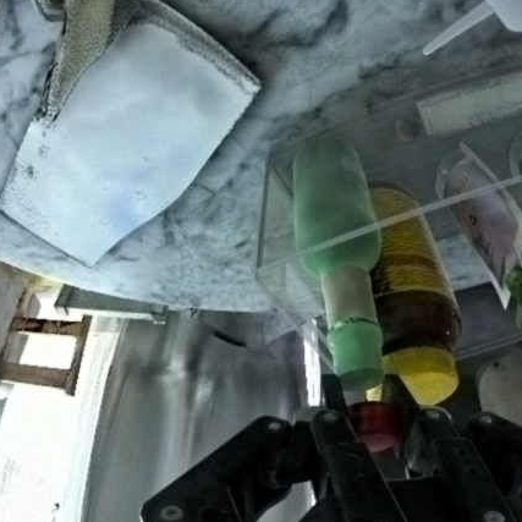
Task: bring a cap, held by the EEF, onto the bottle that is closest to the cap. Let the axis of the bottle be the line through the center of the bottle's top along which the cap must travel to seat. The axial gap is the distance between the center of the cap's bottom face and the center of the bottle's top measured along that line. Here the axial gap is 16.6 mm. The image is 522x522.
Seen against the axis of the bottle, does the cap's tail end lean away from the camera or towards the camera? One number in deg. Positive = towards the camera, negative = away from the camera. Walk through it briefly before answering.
If it were straight, the cap would be seen about 68° from end-on
It's seen about 65° from end-on
Its tail end leans 68 - 65 = 3° towards the camera, so its leading end points away from the camera
=> +3
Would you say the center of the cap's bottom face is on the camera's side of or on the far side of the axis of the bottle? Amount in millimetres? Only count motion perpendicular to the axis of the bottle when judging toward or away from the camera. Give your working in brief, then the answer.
Leading end at x=364, y=414, bottle at x=360, y=380
Gap along the axis ≈ 16.6 mm
Pushed straight on, it lands at x=360, y=378
Its miss has a component of 2.2 px towards the camera
Scale that way ≈ 1.06 px/mm
Offset = 2.2 / 1.06 = 2.1 mm
=> 2.1 mm to the camera's side
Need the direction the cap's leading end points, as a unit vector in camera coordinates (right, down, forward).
[-0.02, -0.78, 0.63]
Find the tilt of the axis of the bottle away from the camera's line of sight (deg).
63
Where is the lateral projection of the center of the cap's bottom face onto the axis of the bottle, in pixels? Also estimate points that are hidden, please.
x=365, y=416
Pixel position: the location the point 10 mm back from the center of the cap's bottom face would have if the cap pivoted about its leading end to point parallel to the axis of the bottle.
x=367, y=437
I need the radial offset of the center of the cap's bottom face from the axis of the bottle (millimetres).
2.1
